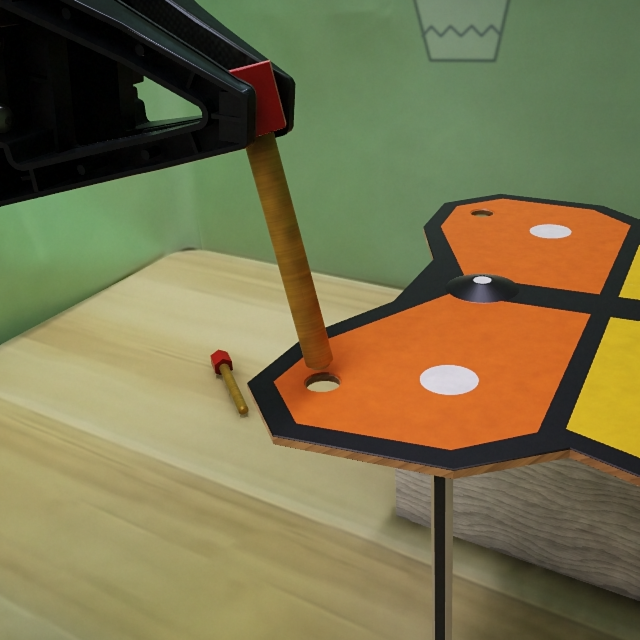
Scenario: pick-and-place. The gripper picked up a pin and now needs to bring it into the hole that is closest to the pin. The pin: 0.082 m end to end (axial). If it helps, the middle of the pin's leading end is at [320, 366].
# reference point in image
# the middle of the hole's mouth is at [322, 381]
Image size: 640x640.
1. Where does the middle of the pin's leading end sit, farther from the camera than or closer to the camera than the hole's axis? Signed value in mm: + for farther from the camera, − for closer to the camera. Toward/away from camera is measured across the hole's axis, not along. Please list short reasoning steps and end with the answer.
Bottom at [320, 366], hole at [322, 381]
Gap along the axis ≈ 3.8 mm
Pushed straight in, it lands at [321, 377]
Its miss has a component of 4.2 px farther from the camera
Scale that way ≈ 1.81 px/mm
Offset = 4.2 / 1.81 = 2.3 mm
Final answer: 2.3

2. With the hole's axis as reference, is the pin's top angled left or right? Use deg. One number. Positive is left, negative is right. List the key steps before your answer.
Bottom at [320, 366]
50 mm back along its center line: [274, 194]
If it were straight, that would be at [308, 193]
The difference has a component of 34.7 px left
At about 3.92 px/mm, that's 34.7 / 3.92 = 8.9 mm
Its top leans asin(8.9 / 50) = 10° that way, so its bottom points right
Final answer: 10

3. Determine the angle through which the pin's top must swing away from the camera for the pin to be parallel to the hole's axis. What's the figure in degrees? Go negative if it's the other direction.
-6

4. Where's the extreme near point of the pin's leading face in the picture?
[320, 372]

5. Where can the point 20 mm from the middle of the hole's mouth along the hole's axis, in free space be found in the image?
[318, 317]

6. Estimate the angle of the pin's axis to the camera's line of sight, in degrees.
67°

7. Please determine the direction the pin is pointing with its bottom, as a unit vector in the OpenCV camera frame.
[0.24, 0.91, 0.34]

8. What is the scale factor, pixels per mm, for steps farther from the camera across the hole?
1.8

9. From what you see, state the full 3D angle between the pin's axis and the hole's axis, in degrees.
12°
